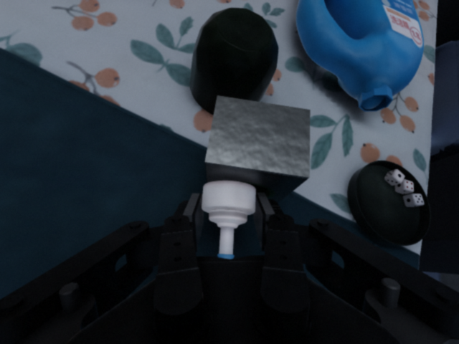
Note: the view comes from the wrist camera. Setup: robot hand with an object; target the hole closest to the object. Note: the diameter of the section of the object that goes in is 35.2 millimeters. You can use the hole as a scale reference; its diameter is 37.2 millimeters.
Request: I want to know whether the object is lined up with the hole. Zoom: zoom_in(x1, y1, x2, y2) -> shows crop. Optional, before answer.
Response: zoom_in(150, 130, 290, 270)
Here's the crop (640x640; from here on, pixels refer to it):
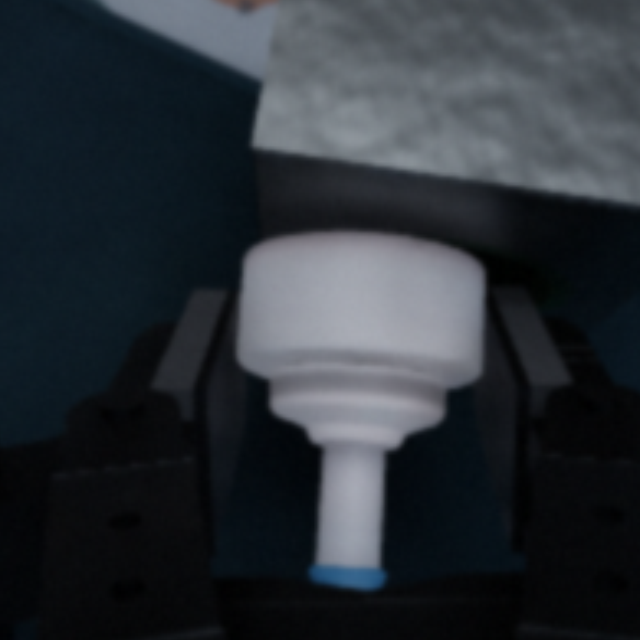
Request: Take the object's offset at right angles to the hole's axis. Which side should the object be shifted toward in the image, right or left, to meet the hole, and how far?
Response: Right, 10.4 mm
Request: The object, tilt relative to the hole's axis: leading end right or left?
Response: left
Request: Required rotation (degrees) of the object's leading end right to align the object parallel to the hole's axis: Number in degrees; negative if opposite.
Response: 5
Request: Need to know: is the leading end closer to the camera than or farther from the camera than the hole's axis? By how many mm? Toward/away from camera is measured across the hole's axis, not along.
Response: closer, 9.3 mm
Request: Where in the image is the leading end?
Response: [364, 267]
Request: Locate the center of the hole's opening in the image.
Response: [432, 280]
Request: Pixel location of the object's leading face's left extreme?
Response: [244, 261]
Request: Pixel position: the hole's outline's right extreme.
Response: [552, 295]
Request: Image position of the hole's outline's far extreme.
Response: [425, 310]
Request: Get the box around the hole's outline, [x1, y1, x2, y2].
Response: [313, 240, 553, 313]
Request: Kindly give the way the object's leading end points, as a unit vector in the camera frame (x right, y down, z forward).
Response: [0.05, -0.94, 0.34]
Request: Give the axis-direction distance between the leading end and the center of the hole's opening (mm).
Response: 2.0 mm
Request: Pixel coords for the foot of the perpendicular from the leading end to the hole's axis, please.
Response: [431, 292]
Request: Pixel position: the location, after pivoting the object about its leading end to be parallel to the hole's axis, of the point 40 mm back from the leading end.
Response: [324, 552]
